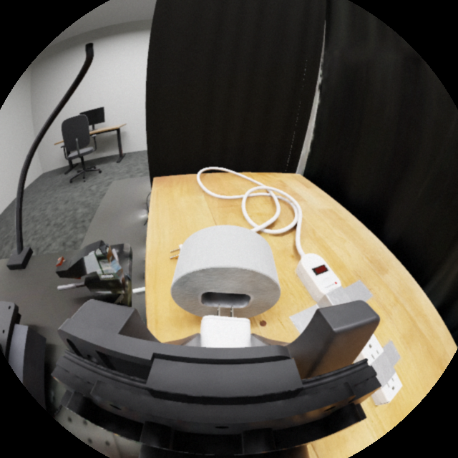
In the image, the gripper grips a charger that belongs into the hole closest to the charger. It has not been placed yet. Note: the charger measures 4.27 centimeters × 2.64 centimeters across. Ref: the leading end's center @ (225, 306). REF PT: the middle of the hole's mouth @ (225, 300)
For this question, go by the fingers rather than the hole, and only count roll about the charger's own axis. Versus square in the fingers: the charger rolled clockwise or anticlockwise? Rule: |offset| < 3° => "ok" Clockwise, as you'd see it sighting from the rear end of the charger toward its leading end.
Clockwise

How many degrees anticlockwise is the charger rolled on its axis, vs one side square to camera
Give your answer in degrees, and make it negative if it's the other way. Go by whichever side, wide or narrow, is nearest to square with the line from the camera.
-14

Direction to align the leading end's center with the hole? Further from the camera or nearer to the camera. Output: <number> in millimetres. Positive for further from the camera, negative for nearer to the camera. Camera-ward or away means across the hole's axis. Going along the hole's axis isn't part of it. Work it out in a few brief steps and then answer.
Leading end at (225, 306), hole at (225, 300)
Gap along the axis ≈ 2.1 mm
Pushed straight in, it lands at (225, 304)
Its miss has a component of 3.7 px further from the camera
Scale that way ≈ 0.48 px/mm
Offset = 3.7 / 0.48 = 7.7 mm
Answer: -7.7

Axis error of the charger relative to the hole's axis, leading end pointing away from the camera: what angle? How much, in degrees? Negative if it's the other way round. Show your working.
If it were straight, the charger would be seen about 64° from end-on
It's seen about 65° from end-on
Its rear end leans 65 - 64 = 1° further from the camera, so its leading end points nearer to the camera
Answer: -1

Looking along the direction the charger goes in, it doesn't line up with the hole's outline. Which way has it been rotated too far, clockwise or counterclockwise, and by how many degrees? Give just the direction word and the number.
clockwise 8

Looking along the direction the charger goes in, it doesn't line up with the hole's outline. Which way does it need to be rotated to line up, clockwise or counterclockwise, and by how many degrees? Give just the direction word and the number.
counterclockwise 8
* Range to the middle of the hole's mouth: 16.8 cm
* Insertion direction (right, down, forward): [0.00, -0.62, 0.78]
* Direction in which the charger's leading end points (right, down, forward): [-0.01, -0.64, 0.76]
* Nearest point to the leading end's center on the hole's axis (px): (225, 302)
